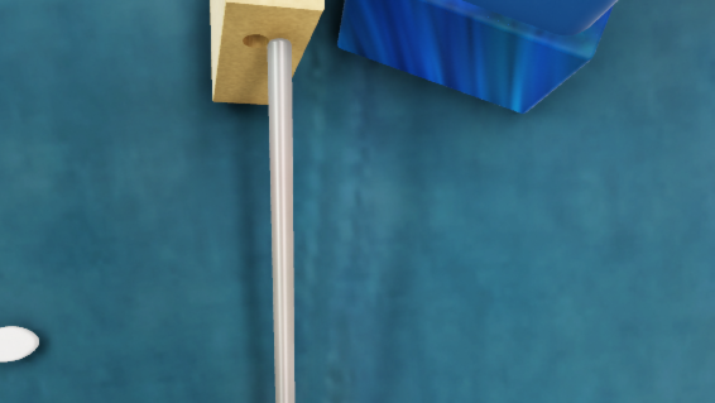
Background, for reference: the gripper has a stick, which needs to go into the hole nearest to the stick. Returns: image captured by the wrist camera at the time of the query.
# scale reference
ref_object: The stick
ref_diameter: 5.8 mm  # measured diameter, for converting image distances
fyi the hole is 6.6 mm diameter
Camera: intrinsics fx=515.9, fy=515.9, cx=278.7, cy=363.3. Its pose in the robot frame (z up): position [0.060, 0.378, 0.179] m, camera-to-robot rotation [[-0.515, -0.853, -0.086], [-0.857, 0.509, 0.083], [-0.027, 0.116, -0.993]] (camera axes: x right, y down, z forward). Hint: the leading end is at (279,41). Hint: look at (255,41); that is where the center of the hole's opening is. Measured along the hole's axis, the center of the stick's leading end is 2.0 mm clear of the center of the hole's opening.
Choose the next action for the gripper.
Swing the stick's rear end 8.0° closer to the camera, pivoting on its leading end. Shift the stick 5.8 mm left and 4.2 mm farther from the camera. Then guide it straight in.

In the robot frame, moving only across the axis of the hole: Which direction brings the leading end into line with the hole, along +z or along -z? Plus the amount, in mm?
4.0 mm -z

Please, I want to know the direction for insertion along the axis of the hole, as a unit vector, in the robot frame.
[0.86, -0.51, 0.00]

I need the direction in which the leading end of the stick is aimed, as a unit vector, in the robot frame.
[0.86, -0.50, 0.14]
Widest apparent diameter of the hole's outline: 27 px
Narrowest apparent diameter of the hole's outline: 14 px
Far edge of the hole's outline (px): (256,47)
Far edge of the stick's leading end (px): (279,45)
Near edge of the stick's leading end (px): (279,36)
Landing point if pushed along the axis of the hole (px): (279,32)
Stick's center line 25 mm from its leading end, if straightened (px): (280,149)
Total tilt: 8.0°
